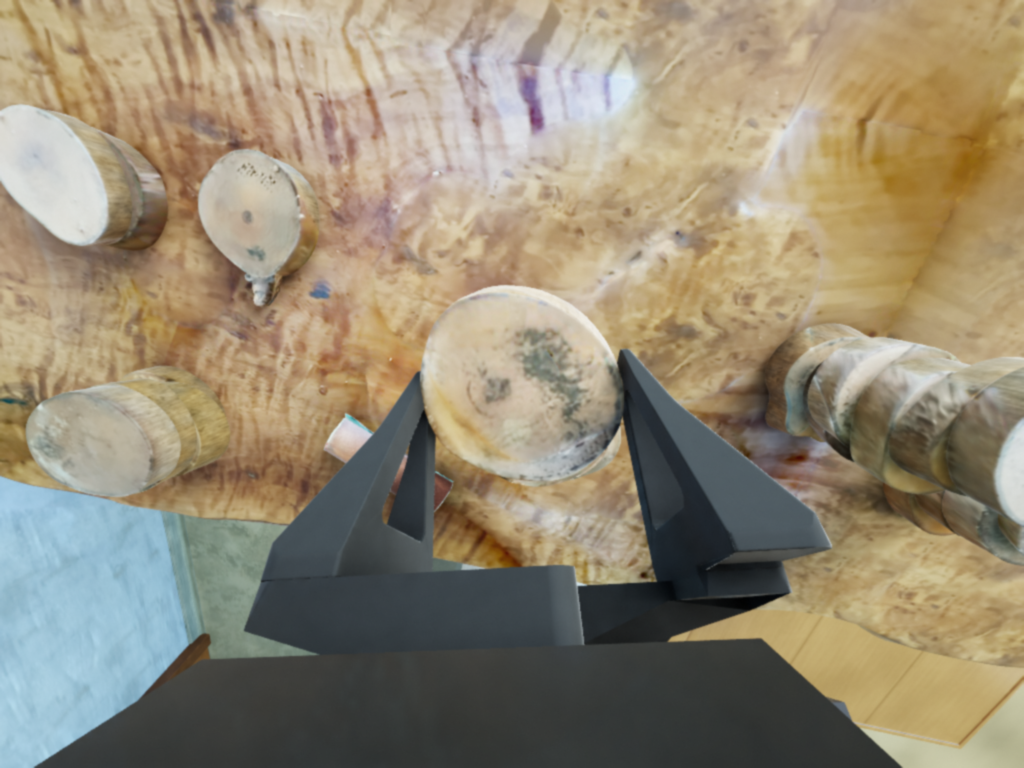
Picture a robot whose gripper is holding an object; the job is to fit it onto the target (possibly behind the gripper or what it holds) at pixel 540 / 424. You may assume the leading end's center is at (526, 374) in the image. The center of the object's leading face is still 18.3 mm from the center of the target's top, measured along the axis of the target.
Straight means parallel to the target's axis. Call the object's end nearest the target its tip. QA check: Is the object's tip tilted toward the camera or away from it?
The tip is tilted 3° toward the camera.
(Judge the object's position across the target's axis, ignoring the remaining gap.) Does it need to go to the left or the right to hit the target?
right
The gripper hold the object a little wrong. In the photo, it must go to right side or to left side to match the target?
Right side
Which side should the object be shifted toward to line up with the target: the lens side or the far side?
the far side
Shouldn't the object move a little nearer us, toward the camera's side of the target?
No
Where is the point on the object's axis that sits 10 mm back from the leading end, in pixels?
(526, 382)
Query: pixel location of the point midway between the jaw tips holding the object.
(520, 369)
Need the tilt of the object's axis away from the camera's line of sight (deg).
19
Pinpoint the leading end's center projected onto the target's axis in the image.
(541, 441)
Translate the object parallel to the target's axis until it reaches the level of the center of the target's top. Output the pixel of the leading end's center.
(526, 363)
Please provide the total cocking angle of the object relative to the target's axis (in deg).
3
